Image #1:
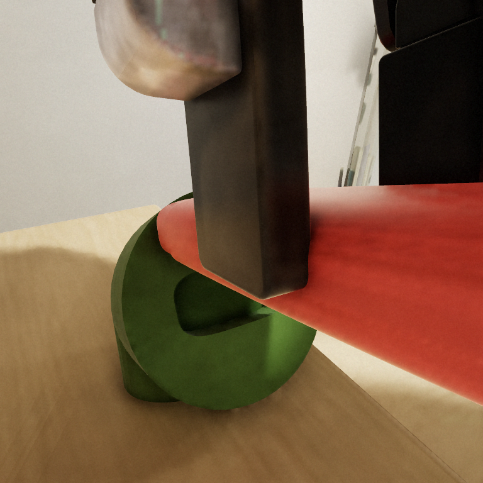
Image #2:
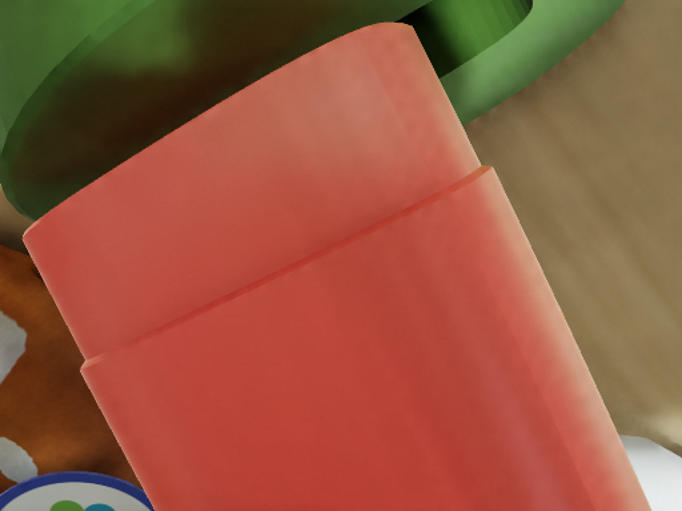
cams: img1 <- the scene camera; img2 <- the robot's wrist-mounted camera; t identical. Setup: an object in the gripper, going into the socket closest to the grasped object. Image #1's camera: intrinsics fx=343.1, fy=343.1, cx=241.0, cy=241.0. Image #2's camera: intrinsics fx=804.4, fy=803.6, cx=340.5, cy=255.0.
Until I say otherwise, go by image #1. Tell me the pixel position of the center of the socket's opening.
(237, 293)
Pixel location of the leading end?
(216, 222)
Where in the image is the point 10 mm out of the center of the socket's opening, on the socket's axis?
(250, 294)
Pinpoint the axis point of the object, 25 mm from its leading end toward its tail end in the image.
(253, 228)
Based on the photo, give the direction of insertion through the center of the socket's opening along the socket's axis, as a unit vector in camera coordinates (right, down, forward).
[-0.46, 0.11, 0.88]
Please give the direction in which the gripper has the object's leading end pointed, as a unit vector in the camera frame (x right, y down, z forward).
[-0.46, -0.12, 0.88]
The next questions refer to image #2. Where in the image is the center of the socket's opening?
(348, 97)
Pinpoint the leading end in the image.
(205, 134)
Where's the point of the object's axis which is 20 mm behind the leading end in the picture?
(306, 333)
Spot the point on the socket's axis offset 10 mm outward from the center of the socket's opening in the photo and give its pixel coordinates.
(382, 174)
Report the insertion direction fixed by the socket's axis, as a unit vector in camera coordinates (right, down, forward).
[-0.39, -0.91, 0.16]
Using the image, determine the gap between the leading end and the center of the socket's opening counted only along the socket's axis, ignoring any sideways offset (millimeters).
5
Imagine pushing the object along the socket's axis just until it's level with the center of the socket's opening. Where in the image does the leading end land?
(184, 81)
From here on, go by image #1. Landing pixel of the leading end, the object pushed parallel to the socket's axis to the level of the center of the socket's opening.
(210, 224)
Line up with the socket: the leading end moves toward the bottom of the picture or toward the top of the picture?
Down
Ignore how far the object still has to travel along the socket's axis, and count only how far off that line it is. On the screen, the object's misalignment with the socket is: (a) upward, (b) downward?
(a) upward
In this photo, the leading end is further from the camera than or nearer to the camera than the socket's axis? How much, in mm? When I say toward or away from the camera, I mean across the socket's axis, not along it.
6 mm nearer
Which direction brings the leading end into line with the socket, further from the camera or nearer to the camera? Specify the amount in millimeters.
6 mm further
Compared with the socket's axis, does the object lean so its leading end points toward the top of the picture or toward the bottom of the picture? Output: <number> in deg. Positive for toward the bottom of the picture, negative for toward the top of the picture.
-13
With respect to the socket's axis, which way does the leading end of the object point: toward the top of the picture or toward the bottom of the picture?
Up
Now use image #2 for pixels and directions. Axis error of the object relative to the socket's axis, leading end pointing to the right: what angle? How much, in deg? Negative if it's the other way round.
-3
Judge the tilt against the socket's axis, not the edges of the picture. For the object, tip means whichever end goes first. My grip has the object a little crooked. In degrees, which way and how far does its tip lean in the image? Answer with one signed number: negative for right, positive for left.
3°
